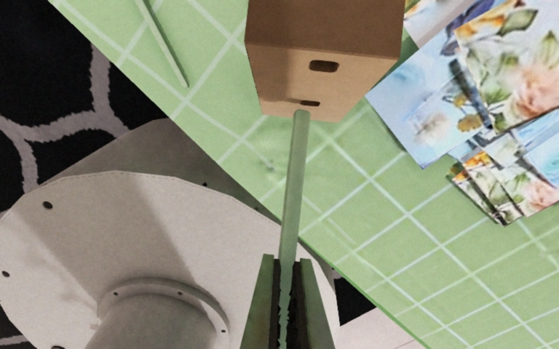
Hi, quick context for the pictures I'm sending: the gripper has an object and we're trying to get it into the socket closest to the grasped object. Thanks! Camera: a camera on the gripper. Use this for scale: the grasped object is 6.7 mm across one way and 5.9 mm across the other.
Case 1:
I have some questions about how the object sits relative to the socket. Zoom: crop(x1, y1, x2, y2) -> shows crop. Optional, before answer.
crop(240, 70, 360, 190)
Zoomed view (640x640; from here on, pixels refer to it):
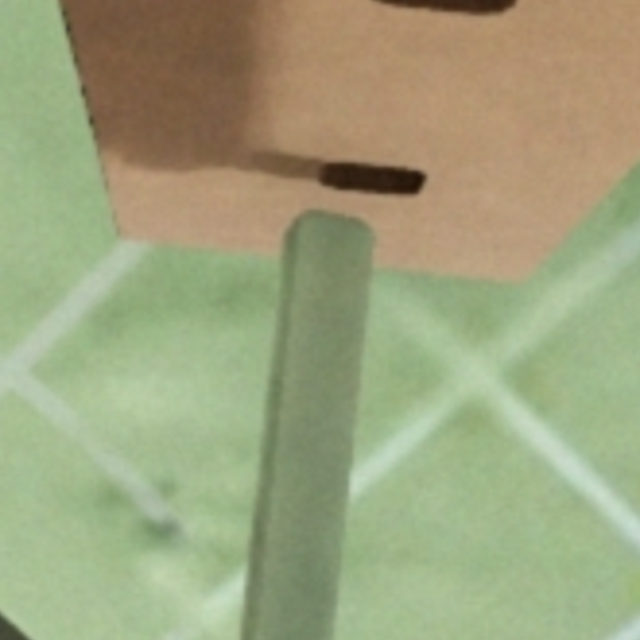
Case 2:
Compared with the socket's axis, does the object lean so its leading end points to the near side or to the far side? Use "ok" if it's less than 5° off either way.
Far side
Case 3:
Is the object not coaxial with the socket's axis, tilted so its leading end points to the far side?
Yes
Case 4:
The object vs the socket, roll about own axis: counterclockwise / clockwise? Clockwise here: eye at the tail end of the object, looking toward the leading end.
Clockwise
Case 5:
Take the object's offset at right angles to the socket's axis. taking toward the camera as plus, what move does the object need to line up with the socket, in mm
-2 mm
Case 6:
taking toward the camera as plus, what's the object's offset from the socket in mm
+2 mm
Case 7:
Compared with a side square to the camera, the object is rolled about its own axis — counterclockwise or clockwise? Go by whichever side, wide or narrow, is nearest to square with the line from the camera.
Clockwise
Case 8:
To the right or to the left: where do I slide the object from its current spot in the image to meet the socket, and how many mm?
To the right, 3 mm
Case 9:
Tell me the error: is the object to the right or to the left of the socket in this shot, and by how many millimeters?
To the left, 3 millimeters
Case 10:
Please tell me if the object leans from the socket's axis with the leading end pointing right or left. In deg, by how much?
0°
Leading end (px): (329, 225)
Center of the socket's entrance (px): (371, 179)
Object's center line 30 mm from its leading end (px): (290, 598)
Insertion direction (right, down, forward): [0.11, -0.99, 0.03]
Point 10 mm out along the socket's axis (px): (358, 303)
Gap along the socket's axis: 4 mm
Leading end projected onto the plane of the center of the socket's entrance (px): (335, 169)
